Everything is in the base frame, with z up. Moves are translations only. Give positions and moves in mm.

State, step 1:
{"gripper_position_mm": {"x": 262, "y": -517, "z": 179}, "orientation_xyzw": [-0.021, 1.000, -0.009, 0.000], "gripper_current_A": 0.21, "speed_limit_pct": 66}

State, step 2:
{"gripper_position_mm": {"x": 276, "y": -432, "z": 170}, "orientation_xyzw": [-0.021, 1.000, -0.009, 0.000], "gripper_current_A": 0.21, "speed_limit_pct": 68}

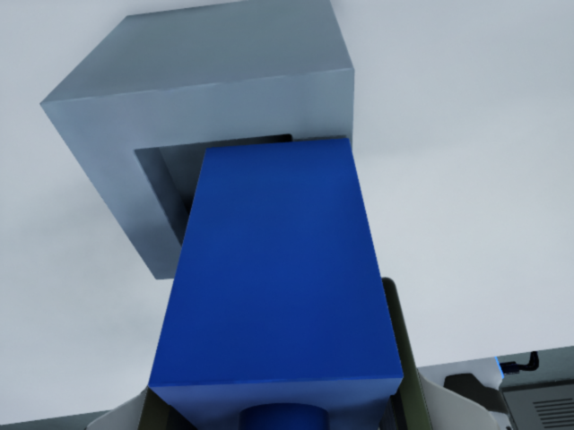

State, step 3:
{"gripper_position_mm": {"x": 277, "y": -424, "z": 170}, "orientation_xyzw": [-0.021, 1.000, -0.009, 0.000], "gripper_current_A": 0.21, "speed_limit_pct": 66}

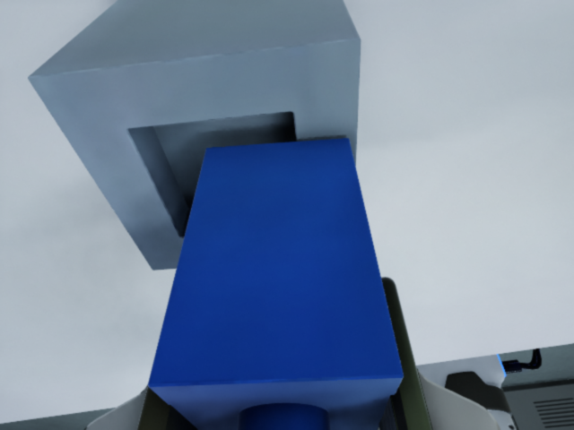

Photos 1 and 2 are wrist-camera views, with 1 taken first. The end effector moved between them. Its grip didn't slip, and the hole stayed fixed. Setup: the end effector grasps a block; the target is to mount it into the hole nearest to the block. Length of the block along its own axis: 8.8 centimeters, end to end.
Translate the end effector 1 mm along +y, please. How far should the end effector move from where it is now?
{"x": 0, "y": 1, "z": 0}
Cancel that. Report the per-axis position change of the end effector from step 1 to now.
{"x": 15, "y": 93, "z": -9}
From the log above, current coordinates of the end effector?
{"x": 277, "y": -424, "z": 170}
